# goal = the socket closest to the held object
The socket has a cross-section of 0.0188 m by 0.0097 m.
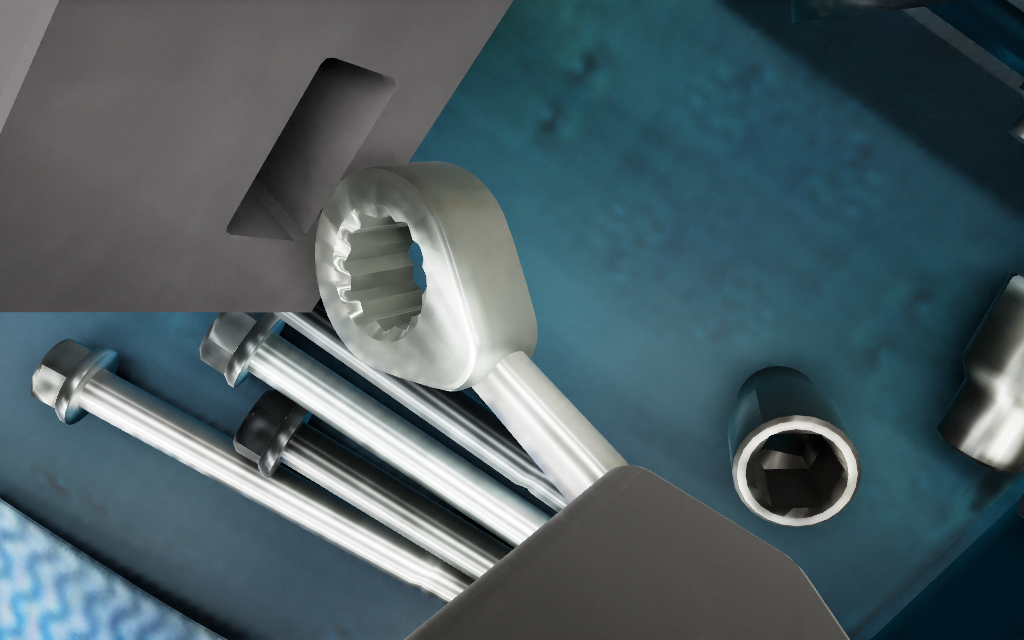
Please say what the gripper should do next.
Roll the held object 14° clockwise, as seen from its back end. Then push it straight in.
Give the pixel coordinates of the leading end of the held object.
[356, 203]
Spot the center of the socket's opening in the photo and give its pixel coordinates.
[312, 156]
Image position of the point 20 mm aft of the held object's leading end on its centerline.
[500, 361]
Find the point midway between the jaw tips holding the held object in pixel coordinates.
[684, 567]
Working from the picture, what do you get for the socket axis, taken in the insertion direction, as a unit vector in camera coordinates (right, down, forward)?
[-0.63, -0.67, 0.39]
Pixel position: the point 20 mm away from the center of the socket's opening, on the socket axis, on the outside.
[447, 303]
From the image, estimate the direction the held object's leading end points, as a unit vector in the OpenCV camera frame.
[-0.63, -0.67, 0.39]
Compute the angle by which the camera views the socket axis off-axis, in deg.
51
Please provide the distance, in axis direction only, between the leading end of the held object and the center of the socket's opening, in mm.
7
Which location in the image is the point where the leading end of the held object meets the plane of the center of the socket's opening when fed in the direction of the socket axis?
[313, 156]
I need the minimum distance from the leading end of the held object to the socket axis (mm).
0
